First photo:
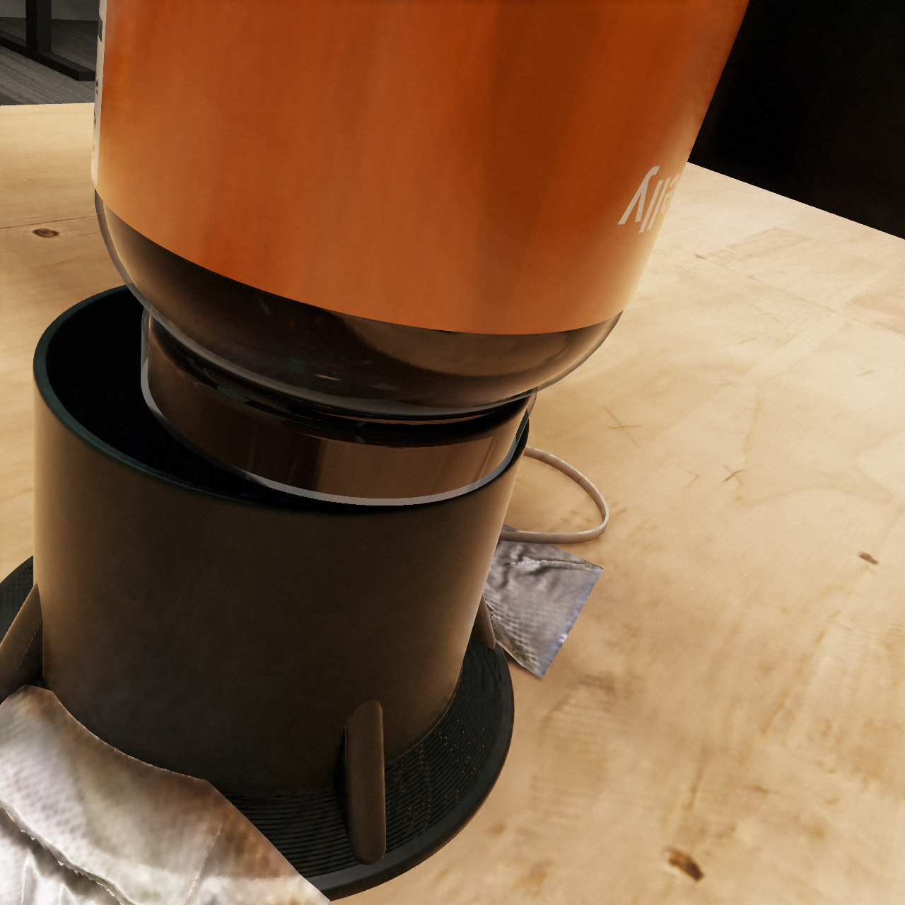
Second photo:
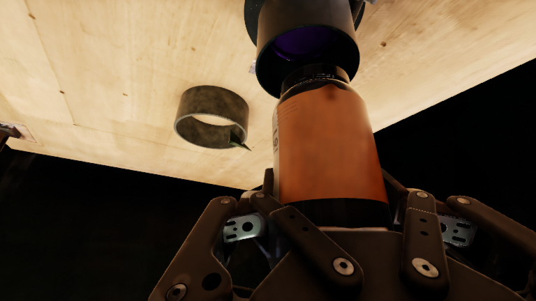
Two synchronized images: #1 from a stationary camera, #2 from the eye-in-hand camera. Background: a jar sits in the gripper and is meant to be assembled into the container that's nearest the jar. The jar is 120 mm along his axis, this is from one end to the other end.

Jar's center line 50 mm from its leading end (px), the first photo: (406, 46)
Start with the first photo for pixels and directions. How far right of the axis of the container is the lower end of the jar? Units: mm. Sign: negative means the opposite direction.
6.8
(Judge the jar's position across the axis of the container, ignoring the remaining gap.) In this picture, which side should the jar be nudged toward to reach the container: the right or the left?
It should be nudged toward the left.
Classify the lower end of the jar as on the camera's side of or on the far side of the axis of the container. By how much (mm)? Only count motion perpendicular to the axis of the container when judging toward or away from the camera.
Camera's side, 15.3 mm
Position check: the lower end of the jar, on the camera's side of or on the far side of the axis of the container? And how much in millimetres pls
Camera's side, 15.3 mm
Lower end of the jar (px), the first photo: (336, 395)
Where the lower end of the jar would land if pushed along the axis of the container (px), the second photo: (313, 85)
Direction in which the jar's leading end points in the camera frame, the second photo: [0.01, -0.90, 0.43]
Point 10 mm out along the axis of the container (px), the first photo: (304, 314)
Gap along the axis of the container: 4.7 mm
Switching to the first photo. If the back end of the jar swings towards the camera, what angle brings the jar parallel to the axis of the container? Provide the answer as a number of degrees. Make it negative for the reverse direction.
-0.1
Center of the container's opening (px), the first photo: (296, 370)
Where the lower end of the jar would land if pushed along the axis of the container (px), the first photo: (331, 422)
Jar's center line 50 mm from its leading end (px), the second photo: (319, 142)
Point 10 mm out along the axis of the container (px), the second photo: (306, 82)
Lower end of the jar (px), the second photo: (314, 89)
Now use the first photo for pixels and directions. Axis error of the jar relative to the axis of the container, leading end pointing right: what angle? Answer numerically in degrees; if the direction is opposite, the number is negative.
-1.2
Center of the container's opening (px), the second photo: (305, 72)
